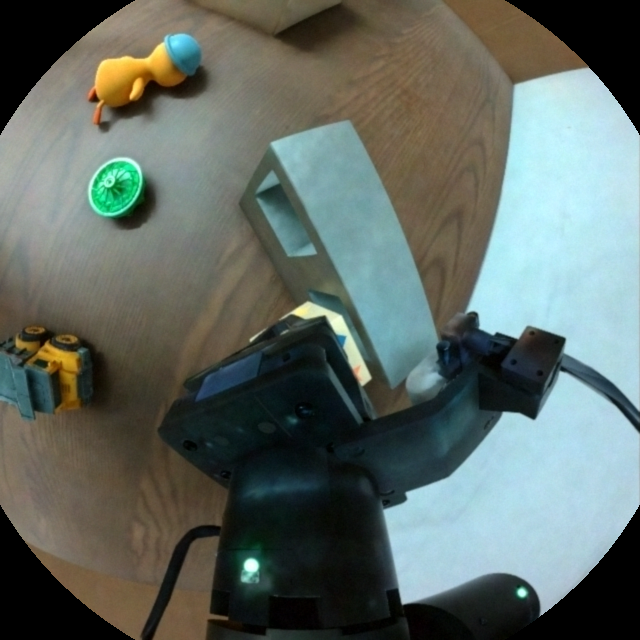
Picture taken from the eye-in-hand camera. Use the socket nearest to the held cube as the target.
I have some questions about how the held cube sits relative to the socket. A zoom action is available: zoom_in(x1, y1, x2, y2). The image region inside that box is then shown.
zoom_in(270, 270, 450, 450)
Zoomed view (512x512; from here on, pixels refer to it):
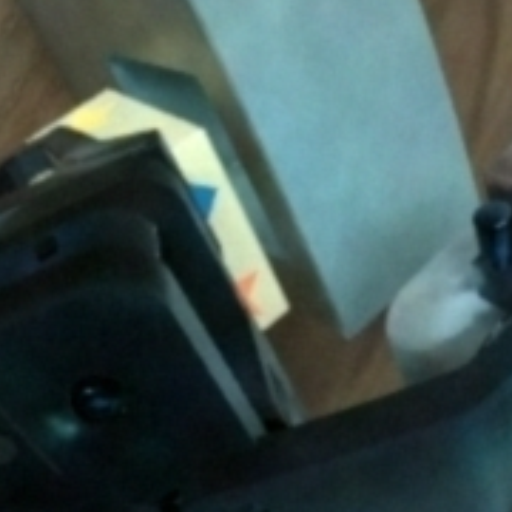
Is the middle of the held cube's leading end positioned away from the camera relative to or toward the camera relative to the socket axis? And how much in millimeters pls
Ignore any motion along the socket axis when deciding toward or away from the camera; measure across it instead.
Can't tell exactly from this view: somewhere between 8 mm toward and 2 mm away. A closer look or another angle would help.
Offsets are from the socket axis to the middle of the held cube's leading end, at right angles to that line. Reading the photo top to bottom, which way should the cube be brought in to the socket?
Toward the top
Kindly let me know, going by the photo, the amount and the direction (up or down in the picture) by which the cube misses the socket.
Down, 9 mm
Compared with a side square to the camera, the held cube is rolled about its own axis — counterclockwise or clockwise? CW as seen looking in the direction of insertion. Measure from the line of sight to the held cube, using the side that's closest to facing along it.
Clockwise
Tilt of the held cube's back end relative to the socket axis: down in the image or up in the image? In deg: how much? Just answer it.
Up, 1°
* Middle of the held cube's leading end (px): [196, 192]
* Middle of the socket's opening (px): [190, 152]
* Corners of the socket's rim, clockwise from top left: [101, 51], [196, 74], [289, 265], [185, 204]
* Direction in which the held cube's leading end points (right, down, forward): [0.80, -0.55, 0.23]
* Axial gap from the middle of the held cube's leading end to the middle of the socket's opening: 6 mm
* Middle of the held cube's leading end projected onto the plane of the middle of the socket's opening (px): [214, 178]
